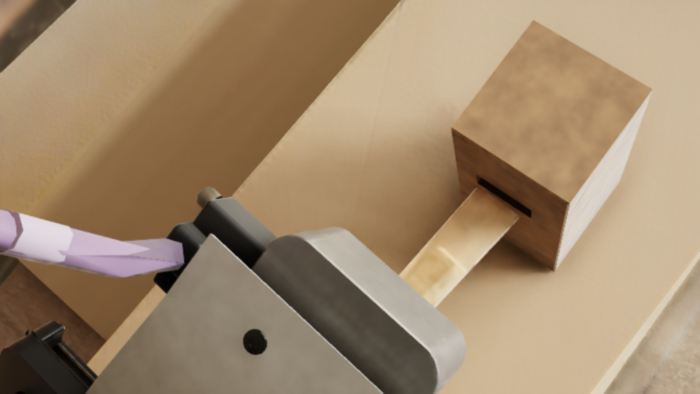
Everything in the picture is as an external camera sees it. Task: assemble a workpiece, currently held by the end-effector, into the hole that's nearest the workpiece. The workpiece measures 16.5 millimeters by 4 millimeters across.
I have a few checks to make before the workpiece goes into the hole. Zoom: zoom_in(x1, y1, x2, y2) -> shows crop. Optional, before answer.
zoom_in(380, 120, 580, 320)
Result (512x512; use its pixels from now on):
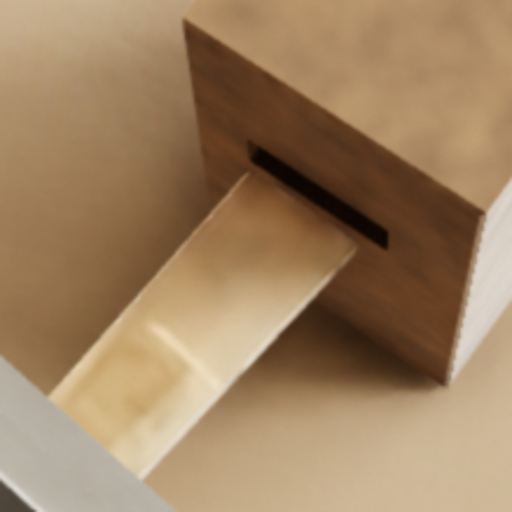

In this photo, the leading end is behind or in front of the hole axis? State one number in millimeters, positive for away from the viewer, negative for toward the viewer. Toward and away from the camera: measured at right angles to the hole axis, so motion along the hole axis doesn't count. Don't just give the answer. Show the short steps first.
Leading end at [309, 206], hole at [317, 194]
Gap along the axis ≈ 2.3 mm
Pushed straight in, it lands at [319, 192]
Its miss has a component of 3.7 px toward the viewer
Scale that way ≈ 1.95 px/mm
Offset = 3.7 / 1.95 = 1.9 mm
Answer: -1.9

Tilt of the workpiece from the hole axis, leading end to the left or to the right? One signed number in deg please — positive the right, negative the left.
5

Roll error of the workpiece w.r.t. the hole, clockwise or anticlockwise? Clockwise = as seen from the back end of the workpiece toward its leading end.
Clockwise
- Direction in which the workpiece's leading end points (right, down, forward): [0.67, -0.73, 0.11]
